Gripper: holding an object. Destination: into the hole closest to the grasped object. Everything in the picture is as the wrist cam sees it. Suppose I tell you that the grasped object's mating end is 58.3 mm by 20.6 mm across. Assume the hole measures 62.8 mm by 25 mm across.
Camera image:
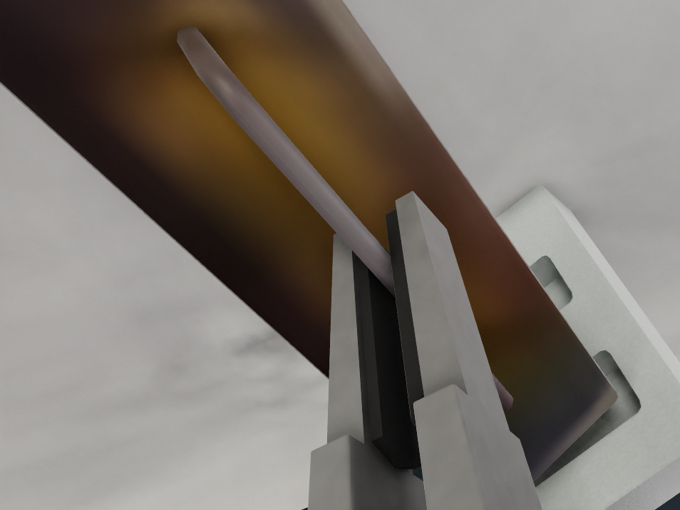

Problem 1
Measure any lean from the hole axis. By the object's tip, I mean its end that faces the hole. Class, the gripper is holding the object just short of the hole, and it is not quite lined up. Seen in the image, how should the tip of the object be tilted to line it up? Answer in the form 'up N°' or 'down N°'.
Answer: up 17°
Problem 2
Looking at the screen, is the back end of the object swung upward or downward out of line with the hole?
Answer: upward
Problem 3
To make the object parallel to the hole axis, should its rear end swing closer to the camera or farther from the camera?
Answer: Closer
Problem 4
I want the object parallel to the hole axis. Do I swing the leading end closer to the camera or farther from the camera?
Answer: Farther
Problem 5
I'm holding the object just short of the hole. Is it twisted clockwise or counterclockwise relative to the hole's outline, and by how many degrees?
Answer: Counterclockwise, 16 degrees.
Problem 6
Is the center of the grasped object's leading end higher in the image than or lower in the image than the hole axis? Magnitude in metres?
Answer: 0.0053 m lower
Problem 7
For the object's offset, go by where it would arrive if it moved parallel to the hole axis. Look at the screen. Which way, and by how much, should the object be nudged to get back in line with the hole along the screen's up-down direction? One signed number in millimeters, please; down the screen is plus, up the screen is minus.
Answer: -5.3 mm
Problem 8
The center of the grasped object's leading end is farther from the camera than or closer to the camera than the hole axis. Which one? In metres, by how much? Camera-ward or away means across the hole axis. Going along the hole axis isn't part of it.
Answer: 0.0033 m closer
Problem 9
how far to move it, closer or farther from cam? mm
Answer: farther, 3.3 mm
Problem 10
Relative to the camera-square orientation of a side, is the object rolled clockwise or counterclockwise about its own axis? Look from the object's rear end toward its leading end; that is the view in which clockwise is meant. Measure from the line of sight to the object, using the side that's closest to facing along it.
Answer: Clockwise
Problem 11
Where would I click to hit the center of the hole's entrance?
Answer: [554, 428]
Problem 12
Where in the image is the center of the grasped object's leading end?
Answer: [540, 440]
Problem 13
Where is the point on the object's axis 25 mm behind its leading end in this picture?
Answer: [506, 402]
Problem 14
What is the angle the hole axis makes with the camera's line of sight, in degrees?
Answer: 31
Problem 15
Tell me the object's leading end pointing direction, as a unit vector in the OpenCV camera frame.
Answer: [0.49, 0.70, 0.51]
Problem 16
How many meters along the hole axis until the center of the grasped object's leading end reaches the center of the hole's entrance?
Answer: 0.0113 m
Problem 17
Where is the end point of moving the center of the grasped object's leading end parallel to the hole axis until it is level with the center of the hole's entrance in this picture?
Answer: [557, 447]
